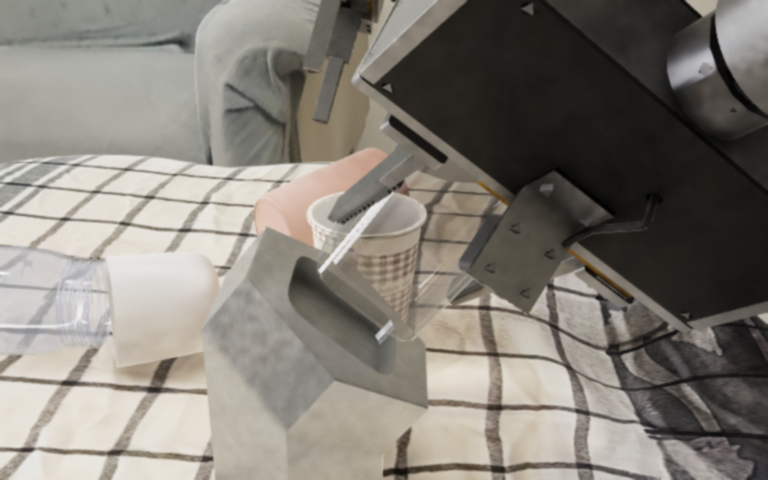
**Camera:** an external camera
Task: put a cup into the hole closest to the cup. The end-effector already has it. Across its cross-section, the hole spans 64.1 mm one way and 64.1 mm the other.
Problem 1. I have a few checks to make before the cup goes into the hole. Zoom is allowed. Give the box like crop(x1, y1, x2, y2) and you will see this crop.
crop(260, 130, 610, 480)
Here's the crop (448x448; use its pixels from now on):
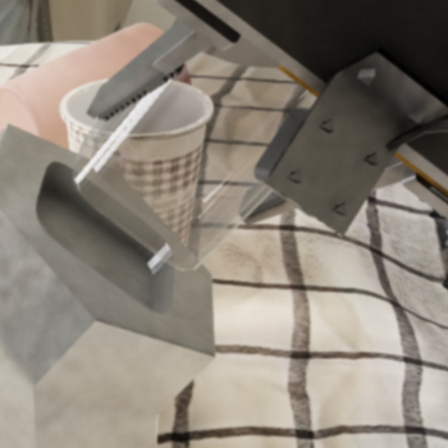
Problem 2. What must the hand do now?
Twist the cup 3° counterclockwise, as seen from its rear end. Then guide it straight in.
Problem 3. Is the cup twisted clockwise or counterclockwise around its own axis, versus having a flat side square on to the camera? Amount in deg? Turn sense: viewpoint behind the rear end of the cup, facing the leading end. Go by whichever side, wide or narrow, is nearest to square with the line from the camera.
12° counterclockwise
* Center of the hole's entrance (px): [108, 234]
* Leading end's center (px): [135, 205]
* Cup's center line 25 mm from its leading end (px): [177, 157]
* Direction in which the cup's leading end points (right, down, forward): [-0.63, 0.72, 0.29]
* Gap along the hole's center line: 15.9 mm
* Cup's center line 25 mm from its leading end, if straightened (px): [178, 158]
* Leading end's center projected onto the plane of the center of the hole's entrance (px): [109, 234]
